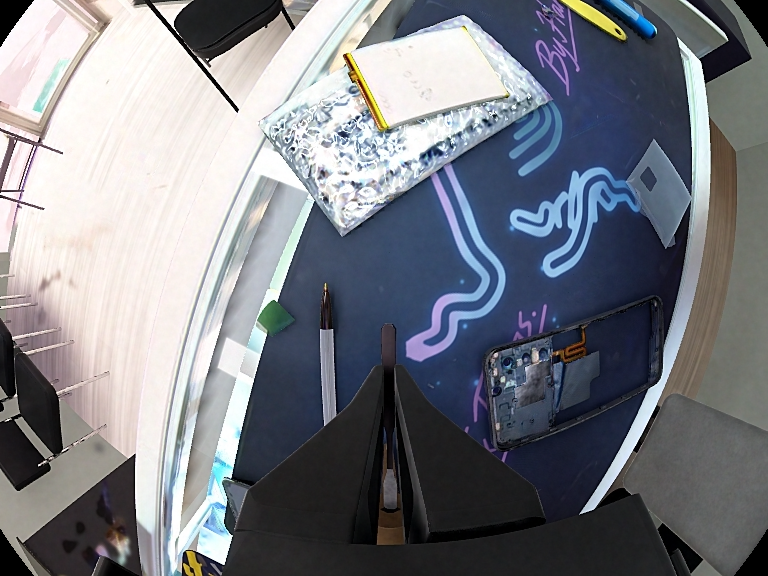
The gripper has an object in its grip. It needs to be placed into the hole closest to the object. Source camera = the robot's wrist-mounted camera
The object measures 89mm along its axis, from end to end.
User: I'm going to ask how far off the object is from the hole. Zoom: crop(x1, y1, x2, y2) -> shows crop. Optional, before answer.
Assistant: crop(340, 440, 440, 540)
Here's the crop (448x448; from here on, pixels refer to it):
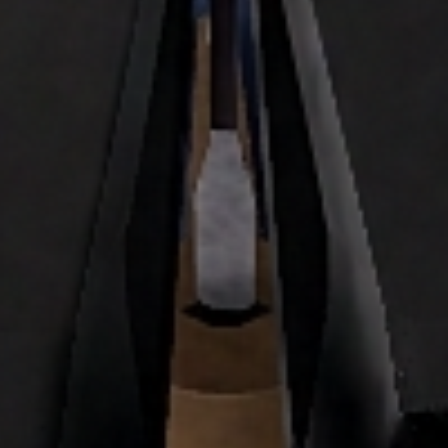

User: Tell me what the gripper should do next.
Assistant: It's lined up and straight, so guide it straight in.

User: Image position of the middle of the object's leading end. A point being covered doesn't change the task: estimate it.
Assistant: (225, 308)

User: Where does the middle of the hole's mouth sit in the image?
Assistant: (226, 310)

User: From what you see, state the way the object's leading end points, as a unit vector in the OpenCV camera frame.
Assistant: [0.01, 1.00, 0.06]

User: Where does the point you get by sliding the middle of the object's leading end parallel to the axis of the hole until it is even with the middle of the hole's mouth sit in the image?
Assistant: (225, 309)

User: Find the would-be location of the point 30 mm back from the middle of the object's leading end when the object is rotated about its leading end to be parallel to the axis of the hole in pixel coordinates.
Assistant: (226, 87)

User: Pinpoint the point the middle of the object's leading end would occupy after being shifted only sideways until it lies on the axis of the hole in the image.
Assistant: (226, 309)

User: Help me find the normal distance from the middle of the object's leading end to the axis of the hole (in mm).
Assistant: 0.2 mm
